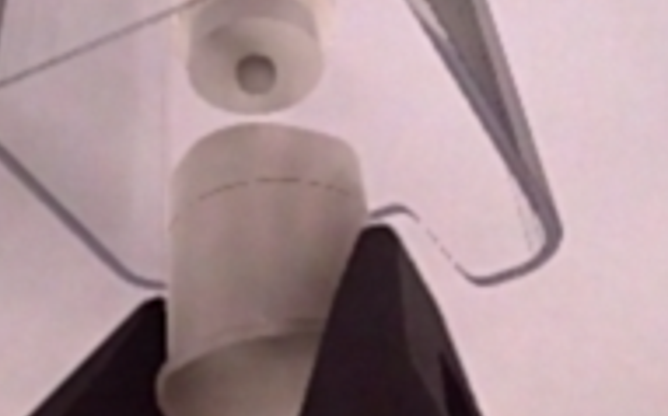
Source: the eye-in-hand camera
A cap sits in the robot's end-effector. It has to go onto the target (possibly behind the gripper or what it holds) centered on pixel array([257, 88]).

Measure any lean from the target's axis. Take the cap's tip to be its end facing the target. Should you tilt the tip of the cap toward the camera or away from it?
away
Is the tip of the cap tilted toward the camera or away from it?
toward
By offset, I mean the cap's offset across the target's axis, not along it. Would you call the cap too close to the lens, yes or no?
Yes
